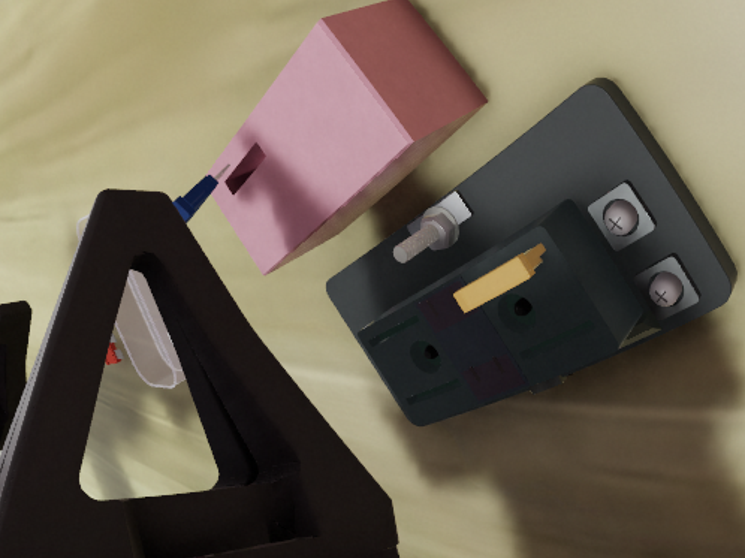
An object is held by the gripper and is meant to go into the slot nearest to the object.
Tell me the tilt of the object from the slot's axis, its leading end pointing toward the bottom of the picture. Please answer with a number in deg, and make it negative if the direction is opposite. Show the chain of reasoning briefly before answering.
Leading end at [218, 179]
10 mm back along its center line: [190, 205]
If it were straight, that would be at [182, 194]
The difference has a component of 13.2 px toward the bottom of the picture
At about 4.64 px/mm, that's 13.2 / 4.64 = 2.8 mm
Its tail end leans asin(2.8 / 10) = 16° that way, so its leading end points toward the top of the picture
=> -16

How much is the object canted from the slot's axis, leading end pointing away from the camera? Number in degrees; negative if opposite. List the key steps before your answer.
Leading end at [218, 179]
10 mm back along its center line: [190, 205]
If it were straight, that would be at [182, 194]
The difference has a component of 1.8 px nearer to the camera
At about 2.36 px/mm, that's 1.8 / 2.36 = 0.8 mm
Its tail end leans asin(0.8 / 10) = 5° that way, so its leading end points further from the camera
=> 5

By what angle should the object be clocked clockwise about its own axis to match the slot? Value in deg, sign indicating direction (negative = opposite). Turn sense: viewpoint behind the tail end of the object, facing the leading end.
0

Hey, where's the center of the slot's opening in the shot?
[244, 169]

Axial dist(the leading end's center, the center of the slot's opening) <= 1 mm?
no

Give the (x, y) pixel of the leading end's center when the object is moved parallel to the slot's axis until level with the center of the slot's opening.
[244, 167]
